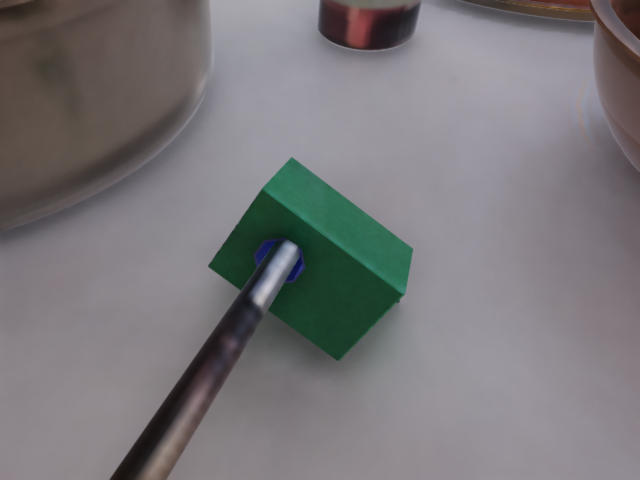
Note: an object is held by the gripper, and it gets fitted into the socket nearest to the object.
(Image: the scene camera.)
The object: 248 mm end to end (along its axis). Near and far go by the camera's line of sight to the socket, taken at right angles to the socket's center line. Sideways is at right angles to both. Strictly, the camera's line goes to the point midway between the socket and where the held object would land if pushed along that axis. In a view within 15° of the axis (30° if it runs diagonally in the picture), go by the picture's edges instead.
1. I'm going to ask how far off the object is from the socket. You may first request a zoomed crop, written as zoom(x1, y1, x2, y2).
zoom(220, 190, 340, 310)
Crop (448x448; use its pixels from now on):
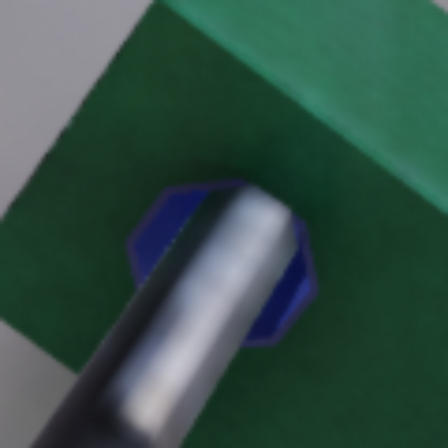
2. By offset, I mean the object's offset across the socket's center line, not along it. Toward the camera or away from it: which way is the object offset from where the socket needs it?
Toward
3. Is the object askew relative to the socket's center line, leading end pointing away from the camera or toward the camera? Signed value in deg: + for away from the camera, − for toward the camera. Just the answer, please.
-1
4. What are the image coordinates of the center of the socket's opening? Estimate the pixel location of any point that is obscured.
(221, 266)
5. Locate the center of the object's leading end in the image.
(243, 231)
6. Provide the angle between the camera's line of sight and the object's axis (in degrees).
32°
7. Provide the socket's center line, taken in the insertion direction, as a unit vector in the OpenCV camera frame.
[0.22, -0.41, 0.88]
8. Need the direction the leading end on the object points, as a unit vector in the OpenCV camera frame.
[0.24, -0.43, 0.87]
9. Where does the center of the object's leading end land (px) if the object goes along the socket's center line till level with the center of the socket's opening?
(248, 224)
